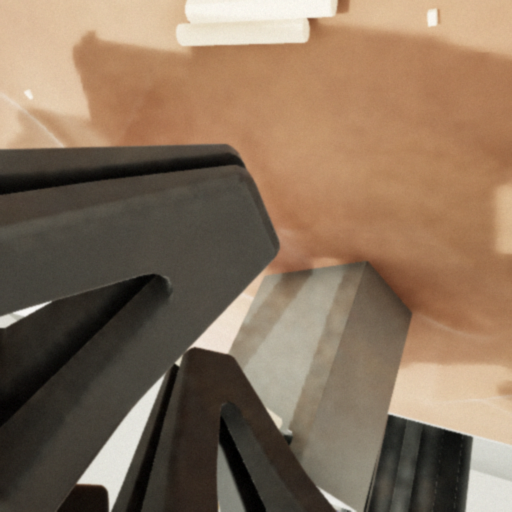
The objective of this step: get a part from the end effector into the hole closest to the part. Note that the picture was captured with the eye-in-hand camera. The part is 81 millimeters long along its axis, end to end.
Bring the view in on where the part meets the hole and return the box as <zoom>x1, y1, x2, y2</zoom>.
<zoom>230, 380, 330, 480</zoom>
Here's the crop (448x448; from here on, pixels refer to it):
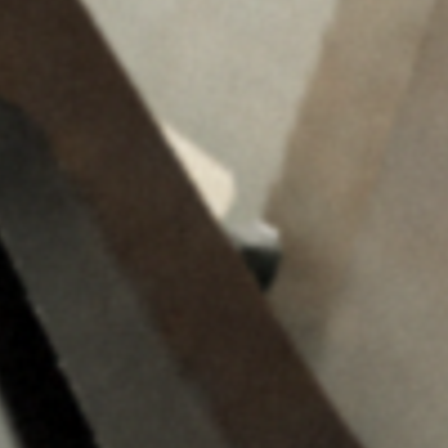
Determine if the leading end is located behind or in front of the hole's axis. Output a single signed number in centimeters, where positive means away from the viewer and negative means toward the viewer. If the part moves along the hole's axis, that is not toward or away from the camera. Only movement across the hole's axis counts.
-0.03
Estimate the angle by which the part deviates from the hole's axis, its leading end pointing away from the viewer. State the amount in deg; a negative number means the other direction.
-11
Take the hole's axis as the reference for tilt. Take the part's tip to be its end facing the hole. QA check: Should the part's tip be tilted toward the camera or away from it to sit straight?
The tip should be tilted 11° away from the camera.
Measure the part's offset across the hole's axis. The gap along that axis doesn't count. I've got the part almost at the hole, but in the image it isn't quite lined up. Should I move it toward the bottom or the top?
bottom
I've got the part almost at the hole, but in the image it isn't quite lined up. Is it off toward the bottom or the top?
top
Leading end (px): (207, 205)
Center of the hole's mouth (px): (236, 269)
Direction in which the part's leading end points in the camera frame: [0.72, 0.63, 0.29]
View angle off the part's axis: 58 degrees
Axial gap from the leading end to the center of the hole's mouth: 0.51 cm
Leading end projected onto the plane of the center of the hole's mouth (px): (258, 240)
